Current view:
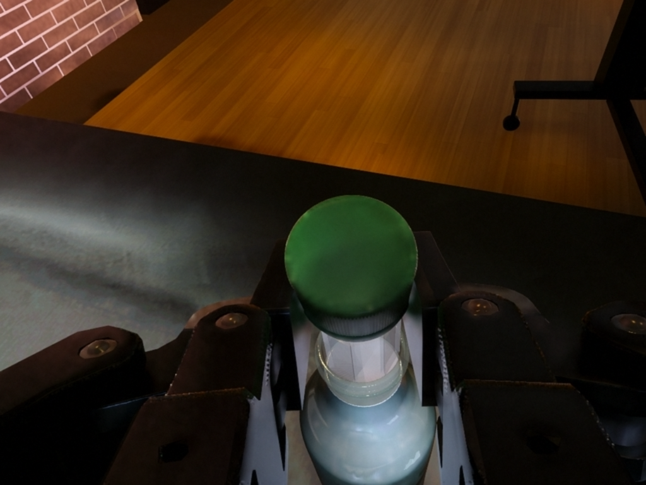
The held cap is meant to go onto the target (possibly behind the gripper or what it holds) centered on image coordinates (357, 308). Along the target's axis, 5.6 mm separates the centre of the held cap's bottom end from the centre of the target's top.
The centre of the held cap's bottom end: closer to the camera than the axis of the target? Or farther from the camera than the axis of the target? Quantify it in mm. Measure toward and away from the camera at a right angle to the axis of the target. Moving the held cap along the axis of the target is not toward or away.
Farther, 1.7 mm
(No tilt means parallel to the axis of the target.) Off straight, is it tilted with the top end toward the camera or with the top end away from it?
Top toward
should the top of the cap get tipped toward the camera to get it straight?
no
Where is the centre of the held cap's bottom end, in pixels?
(354, 288)
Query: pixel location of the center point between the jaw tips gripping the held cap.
(354, 272)
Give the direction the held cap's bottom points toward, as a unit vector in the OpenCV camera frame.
[0.10, 0.40, 0.91]
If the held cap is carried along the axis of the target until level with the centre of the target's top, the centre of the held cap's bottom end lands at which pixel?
(356, 302)
